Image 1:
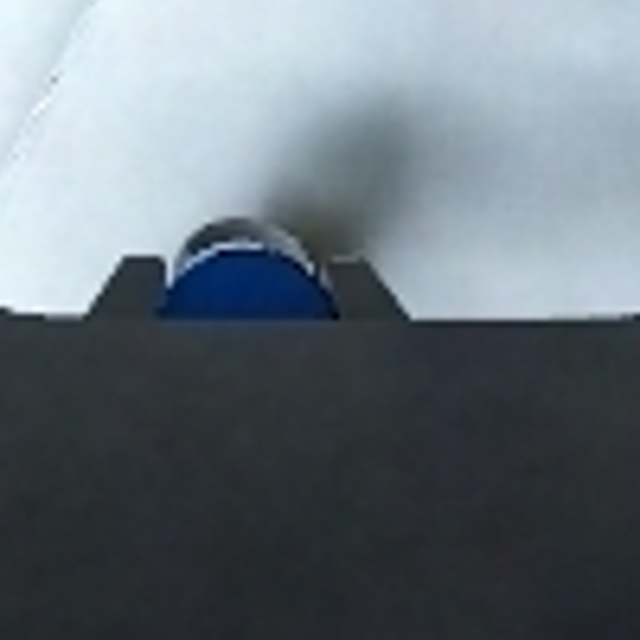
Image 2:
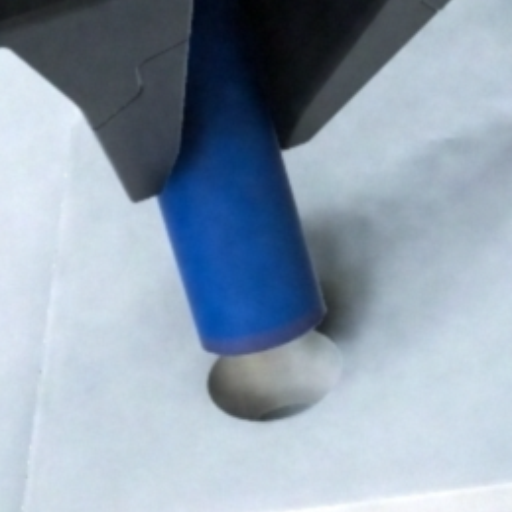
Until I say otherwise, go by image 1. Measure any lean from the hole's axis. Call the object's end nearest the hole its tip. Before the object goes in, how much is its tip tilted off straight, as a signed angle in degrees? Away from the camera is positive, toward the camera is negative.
+22.9°
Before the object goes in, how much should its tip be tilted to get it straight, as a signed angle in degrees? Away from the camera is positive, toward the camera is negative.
-22.9°
